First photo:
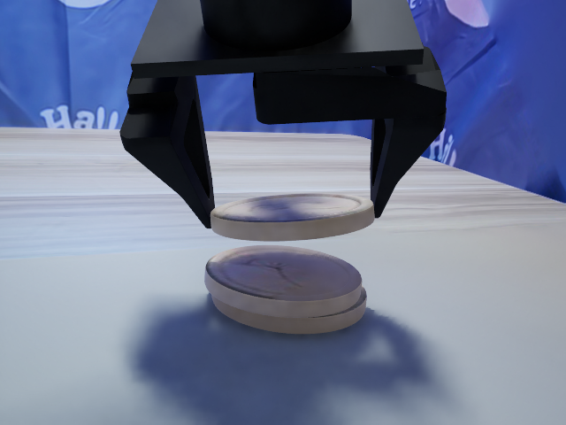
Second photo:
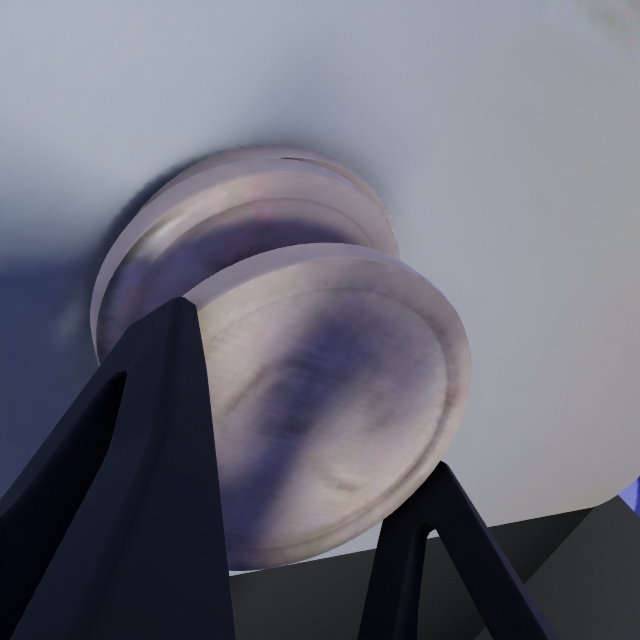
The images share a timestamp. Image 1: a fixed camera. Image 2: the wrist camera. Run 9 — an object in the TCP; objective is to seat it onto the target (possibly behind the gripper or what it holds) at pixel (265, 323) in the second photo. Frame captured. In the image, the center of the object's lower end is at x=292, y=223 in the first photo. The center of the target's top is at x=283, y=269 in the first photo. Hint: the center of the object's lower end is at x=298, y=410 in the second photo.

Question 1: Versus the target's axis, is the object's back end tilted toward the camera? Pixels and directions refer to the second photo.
yes
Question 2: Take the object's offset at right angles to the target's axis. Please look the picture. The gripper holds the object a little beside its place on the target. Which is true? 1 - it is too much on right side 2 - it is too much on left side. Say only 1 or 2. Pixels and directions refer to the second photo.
2
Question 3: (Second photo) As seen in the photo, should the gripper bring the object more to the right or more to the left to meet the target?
It should bring it more to the right.
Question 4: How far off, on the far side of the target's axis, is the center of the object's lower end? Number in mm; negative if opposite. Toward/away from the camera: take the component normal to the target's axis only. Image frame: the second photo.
3.9
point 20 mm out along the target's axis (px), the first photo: x=287, y=231
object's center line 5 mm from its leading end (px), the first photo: x=292, y=213
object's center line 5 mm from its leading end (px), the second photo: x=306, y=424
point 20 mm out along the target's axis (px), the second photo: x=296, y=376
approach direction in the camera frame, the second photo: [-0.41, -0.58, 0.70]
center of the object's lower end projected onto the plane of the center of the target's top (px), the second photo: x=259, y=340
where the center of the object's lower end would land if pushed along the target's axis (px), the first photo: x=288, y=272
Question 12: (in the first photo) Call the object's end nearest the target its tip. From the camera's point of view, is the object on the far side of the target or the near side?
The near side
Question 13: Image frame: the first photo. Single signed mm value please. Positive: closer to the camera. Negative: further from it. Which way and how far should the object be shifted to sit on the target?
-4.5
